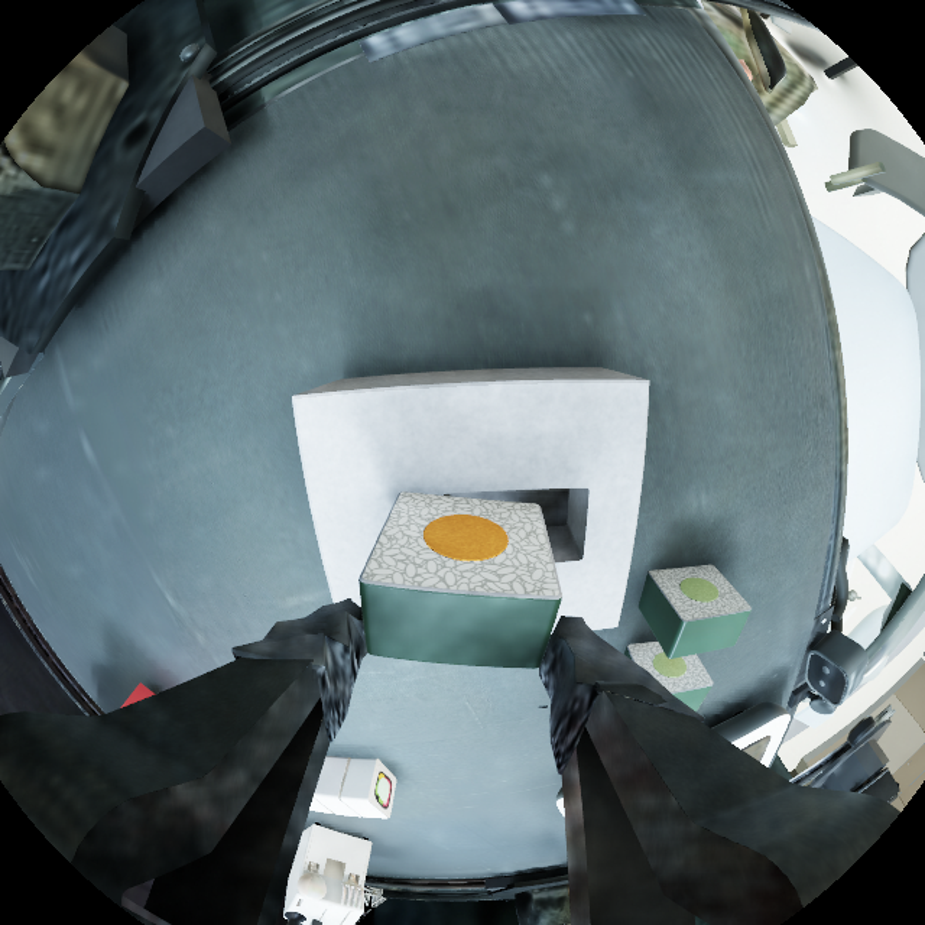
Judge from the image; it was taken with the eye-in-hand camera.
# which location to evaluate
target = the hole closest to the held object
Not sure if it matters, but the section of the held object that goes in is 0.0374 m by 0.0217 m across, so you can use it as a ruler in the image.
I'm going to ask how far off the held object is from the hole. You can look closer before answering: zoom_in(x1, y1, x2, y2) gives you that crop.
zoom_in(230, 290, 690, 750)
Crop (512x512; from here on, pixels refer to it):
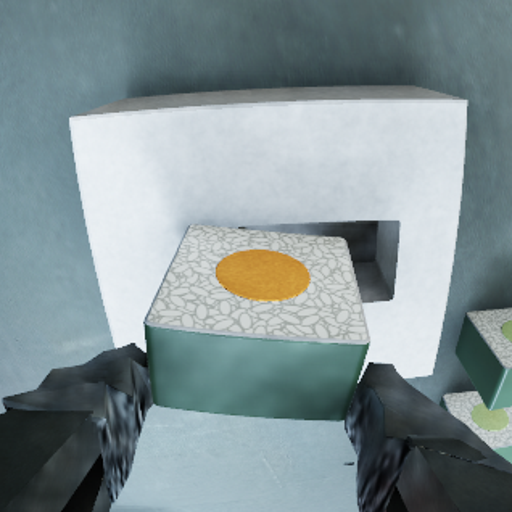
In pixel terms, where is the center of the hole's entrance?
(320, 266)
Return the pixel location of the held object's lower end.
(263, 267)
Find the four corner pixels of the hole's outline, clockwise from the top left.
(237, 225), (400, 218), (393, 301), (243, 309)
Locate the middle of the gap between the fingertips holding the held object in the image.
(252, 372)
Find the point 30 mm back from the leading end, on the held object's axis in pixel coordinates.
(257, 352)
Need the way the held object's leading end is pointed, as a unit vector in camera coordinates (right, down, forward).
[0.05, -0.37, 0.93]
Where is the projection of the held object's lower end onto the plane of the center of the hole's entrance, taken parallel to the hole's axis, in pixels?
(263, 265)
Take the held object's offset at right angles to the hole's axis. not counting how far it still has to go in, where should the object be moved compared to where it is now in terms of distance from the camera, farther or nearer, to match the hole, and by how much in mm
farther, 1.7 mm
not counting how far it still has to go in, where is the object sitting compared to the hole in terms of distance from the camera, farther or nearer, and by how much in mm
nearer, 1.7 mm
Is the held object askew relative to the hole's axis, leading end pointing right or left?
right
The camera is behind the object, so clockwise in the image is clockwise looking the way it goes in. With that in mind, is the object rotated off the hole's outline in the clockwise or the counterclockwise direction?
It's rotated off in the clockwise direction.
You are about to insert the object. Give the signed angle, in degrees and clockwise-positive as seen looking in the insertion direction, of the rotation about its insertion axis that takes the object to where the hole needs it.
-7.4°
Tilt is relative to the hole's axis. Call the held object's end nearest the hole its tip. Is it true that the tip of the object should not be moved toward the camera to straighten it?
Yes
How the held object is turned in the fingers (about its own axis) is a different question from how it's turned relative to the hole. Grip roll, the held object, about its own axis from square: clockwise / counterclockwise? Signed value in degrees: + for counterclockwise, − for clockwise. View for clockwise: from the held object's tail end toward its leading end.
2.1
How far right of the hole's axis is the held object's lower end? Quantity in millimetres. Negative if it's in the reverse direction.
-13.8
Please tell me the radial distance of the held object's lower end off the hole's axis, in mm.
14.0 mm
